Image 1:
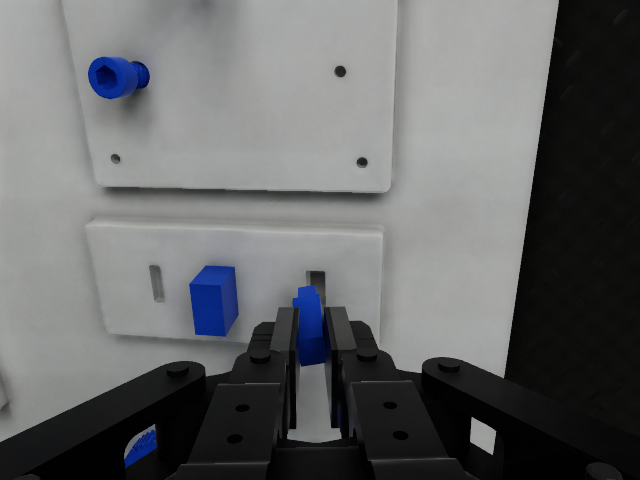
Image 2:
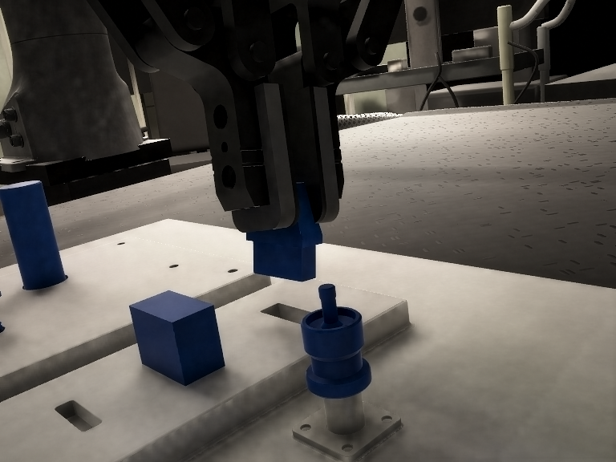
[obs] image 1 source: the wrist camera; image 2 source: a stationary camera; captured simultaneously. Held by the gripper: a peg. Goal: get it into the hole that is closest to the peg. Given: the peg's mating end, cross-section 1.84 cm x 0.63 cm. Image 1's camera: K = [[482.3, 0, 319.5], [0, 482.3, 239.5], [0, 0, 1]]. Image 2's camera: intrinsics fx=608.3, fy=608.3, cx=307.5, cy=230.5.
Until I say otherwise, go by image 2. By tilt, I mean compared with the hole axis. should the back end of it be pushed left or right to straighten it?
left
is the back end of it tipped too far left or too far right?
right
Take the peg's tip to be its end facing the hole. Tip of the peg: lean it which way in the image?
Right
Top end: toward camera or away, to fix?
toward
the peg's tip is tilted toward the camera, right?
yes
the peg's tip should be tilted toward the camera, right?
no
